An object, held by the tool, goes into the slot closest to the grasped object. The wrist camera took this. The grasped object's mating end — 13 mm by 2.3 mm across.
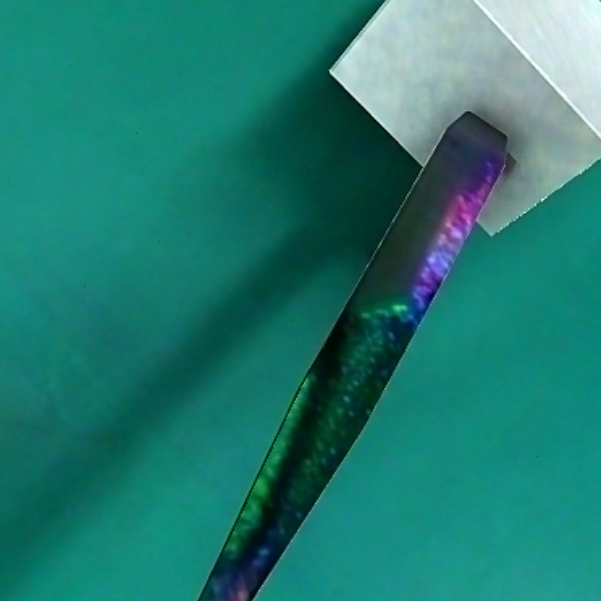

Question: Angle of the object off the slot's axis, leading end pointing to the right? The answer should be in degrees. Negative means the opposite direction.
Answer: 0.4

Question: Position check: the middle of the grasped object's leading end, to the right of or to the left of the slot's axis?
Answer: Left

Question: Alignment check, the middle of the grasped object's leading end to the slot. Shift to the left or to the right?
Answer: Right

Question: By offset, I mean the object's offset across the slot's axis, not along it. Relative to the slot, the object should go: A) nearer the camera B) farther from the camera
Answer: B

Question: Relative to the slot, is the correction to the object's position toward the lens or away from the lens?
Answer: Away from the lens

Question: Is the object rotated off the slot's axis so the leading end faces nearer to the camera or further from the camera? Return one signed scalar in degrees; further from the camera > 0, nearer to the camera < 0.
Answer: -3.7

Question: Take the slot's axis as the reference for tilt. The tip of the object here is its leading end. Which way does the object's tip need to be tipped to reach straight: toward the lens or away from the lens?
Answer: Away from the lens, by 3.7°.

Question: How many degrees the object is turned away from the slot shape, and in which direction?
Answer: 10.2° counterclockwise

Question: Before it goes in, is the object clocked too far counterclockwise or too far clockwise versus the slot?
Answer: counterclockwise

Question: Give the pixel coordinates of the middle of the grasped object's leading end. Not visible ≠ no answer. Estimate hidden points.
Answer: (485, 127)

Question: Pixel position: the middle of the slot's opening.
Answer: (488, 150)

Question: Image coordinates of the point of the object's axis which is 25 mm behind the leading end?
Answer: (445, 200)

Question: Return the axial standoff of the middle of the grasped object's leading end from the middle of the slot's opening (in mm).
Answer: 1

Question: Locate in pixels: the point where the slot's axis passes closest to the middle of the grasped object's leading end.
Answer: (487, 153)

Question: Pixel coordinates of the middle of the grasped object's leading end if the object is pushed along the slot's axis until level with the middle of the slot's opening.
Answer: (486, 124)
